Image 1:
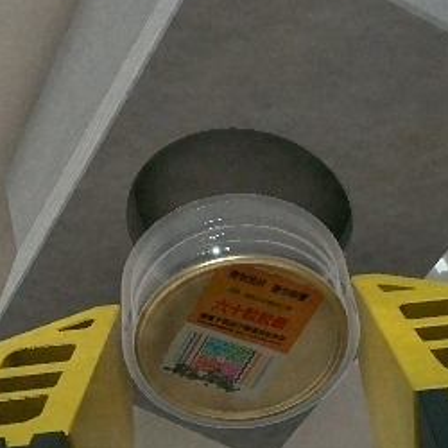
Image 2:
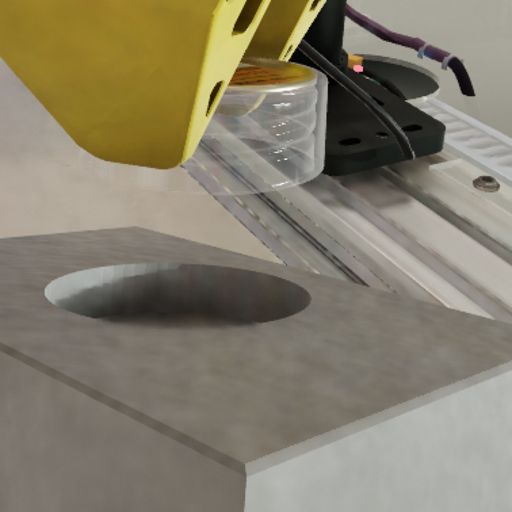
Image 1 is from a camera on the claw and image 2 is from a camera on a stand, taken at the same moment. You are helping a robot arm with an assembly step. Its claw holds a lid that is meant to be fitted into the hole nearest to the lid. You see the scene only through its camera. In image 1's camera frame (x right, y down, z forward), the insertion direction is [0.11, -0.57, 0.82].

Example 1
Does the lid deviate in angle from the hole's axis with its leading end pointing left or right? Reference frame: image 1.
left
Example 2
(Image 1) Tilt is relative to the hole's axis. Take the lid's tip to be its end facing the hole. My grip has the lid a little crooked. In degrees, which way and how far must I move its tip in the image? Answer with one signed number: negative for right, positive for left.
-9°
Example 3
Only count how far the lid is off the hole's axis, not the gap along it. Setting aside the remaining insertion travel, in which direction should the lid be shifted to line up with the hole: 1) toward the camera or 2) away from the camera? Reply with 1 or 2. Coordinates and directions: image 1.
2
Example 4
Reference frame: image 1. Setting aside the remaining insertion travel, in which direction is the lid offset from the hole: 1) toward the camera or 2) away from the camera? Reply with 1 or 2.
1
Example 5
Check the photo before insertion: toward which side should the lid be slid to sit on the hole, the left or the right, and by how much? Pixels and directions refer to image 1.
The left, 0.9 mm
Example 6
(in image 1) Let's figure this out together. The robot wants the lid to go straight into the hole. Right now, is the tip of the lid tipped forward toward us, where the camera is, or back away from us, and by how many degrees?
Back away from us, 3 degrees.
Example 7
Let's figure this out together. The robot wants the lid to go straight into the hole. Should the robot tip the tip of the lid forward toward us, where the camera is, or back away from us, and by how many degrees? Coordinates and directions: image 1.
Forward toward us, 3 degrees.
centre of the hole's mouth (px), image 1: (238,224)
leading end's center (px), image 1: (234,286)
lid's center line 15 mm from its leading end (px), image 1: (242,344)
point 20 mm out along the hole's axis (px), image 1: (228,292)
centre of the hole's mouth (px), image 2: (181,290)
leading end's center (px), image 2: (204,160)
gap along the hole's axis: 21.6 mm
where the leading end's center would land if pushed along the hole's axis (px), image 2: (194,294)
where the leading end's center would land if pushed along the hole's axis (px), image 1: (244,212)
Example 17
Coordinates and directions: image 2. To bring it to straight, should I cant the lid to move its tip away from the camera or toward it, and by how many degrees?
Tip toward the camera, 10°
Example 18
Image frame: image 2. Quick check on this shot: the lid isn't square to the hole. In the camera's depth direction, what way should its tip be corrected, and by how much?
Toward the camera, 10°
